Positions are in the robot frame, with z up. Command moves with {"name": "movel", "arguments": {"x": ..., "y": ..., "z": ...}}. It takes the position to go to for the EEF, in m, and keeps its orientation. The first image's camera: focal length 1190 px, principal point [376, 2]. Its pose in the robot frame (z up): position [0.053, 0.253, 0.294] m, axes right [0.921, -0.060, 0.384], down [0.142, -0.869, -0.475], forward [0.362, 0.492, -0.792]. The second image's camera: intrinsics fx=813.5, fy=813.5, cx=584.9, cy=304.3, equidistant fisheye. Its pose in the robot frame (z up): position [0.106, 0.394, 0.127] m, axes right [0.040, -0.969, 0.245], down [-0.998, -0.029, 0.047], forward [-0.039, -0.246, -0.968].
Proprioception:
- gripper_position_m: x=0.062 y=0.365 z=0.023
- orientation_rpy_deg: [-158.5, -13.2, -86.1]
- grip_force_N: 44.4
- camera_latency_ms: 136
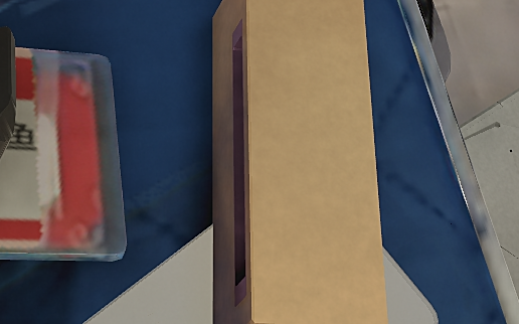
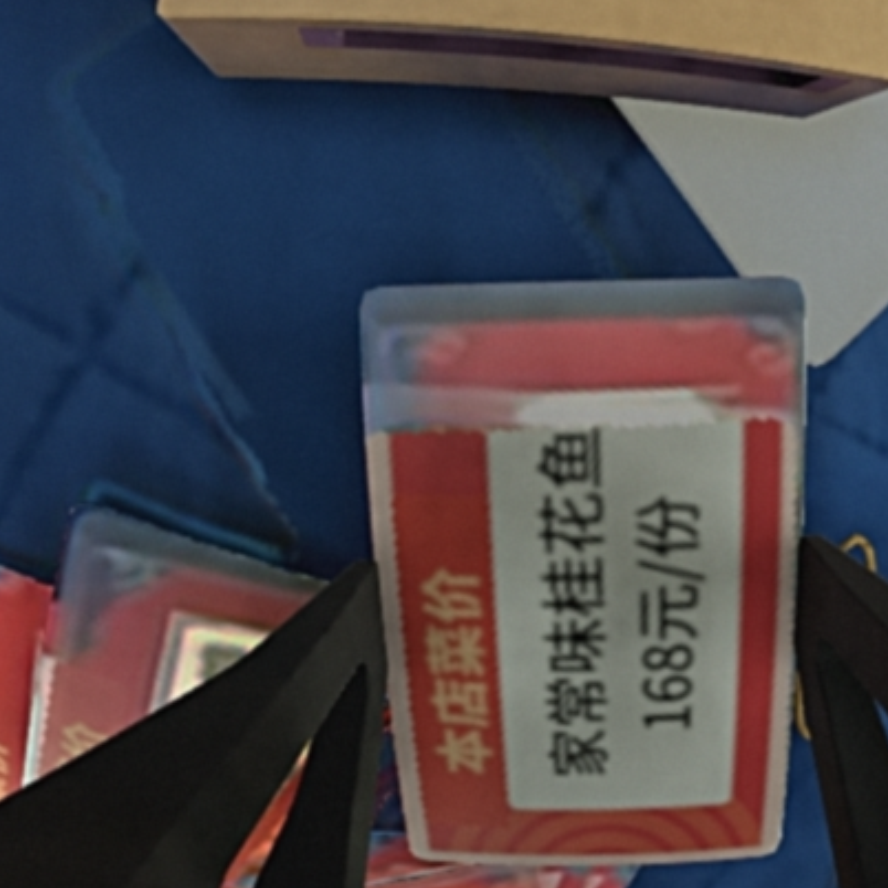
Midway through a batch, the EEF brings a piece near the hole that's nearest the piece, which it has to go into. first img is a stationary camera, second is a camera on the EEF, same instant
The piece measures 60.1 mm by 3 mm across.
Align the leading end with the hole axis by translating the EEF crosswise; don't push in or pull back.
{"name": "movel", "arguments": {"x": 0.062, "y": 0.366, "z": 0.026}}
